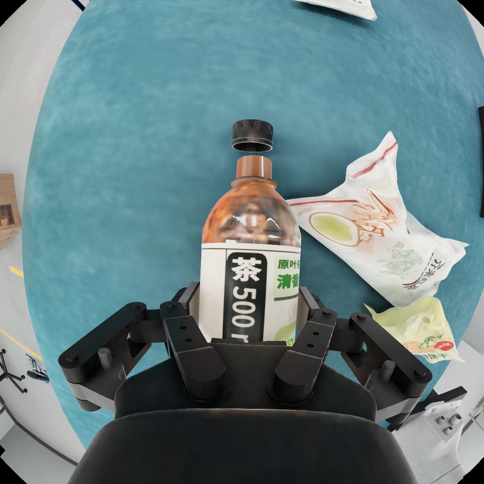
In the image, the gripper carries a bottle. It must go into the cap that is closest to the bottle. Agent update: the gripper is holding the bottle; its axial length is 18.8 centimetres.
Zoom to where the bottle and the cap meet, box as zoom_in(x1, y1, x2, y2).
zoom_in(150, 80, 360, 290)
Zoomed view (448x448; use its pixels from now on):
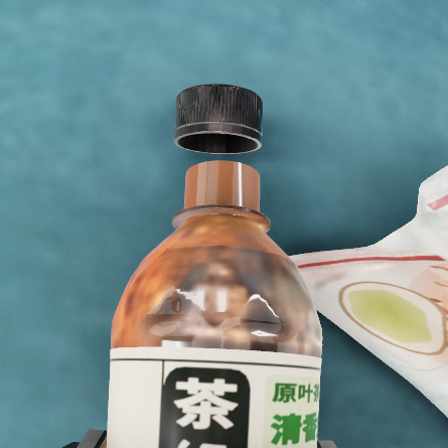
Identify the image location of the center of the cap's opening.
(217, 143)
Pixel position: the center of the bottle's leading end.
(222, 176)
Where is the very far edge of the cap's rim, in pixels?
(217, 153)
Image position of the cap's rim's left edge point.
(177, 142)
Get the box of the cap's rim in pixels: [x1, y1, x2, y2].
[177, 133, 258, 153]
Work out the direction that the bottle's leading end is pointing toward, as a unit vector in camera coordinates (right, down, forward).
[0.05, -1.00, 0.07]
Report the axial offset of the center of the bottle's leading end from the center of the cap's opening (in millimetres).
11.4 mm
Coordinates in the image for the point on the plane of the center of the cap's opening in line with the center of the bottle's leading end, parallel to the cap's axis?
(224, 144)
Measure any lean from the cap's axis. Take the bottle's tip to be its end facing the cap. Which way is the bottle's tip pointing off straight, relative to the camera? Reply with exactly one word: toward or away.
away
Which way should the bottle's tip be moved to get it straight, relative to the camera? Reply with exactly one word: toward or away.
toward
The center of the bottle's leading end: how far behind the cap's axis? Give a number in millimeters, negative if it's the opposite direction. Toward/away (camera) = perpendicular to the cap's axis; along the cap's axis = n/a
0.5
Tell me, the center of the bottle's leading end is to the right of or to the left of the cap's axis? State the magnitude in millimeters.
Right, 2.2 mm
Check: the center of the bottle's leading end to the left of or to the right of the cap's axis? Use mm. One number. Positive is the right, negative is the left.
2.2
